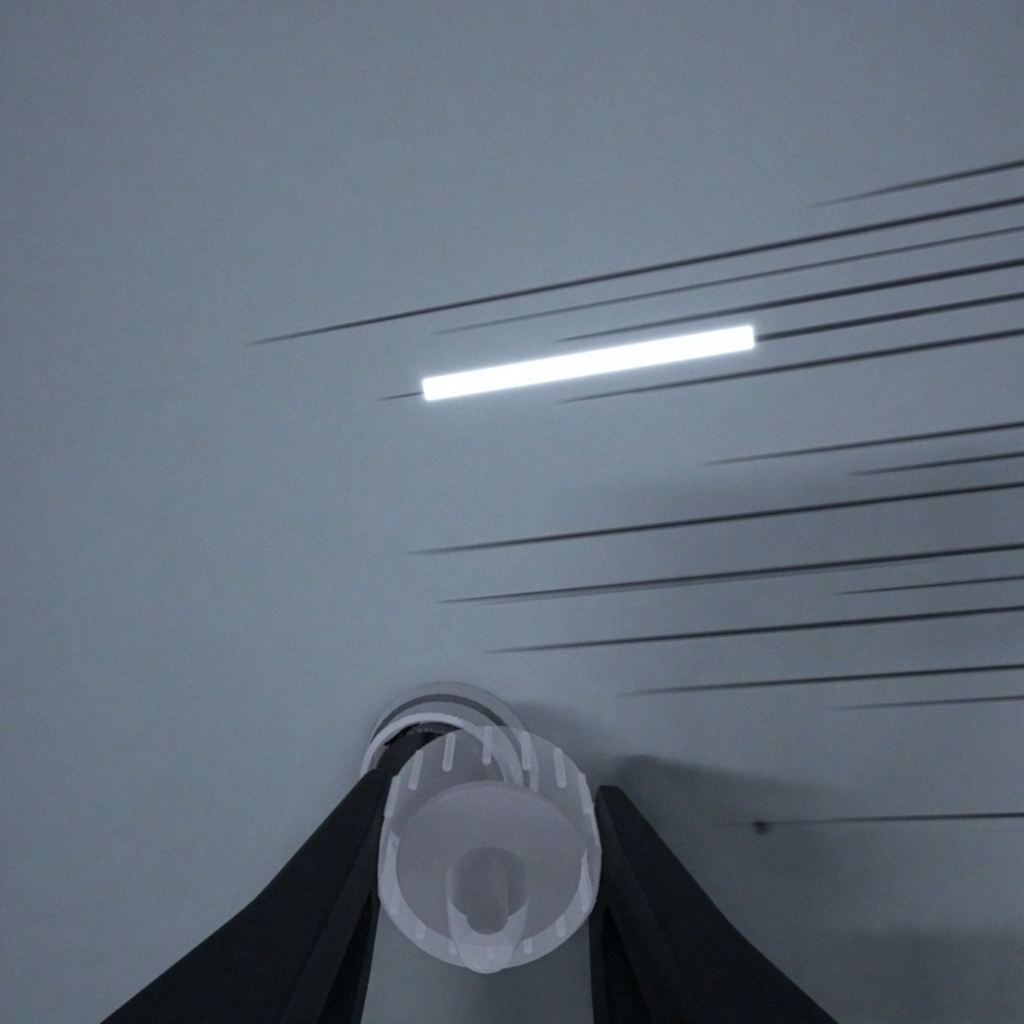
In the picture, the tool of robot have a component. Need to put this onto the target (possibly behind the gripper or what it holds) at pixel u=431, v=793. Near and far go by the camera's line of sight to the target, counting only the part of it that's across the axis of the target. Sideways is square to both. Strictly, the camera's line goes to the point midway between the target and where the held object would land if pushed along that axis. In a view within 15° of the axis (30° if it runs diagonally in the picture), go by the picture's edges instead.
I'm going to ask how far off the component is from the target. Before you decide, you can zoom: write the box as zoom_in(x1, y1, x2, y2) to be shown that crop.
zoom_in(290, 624, 690, 1024)
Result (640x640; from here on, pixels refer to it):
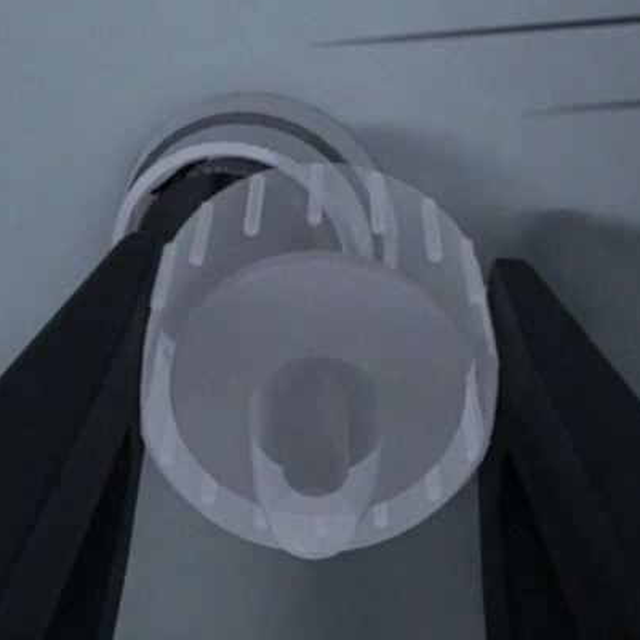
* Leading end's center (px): (320, 312)
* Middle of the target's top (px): (226, 271)
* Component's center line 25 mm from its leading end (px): (313, 541)
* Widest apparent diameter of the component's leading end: 340 px
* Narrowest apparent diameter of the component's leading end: 300 px
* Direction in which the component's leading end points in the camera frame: [-0.01, -0.23, 0.97]
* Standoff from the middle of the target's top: 0.6 cm
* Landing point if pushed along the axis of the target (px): (333, 284)
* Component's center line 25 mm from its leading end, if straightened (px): (237, 489)

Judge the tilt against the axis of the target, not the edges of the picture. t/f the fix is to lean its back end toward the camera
true
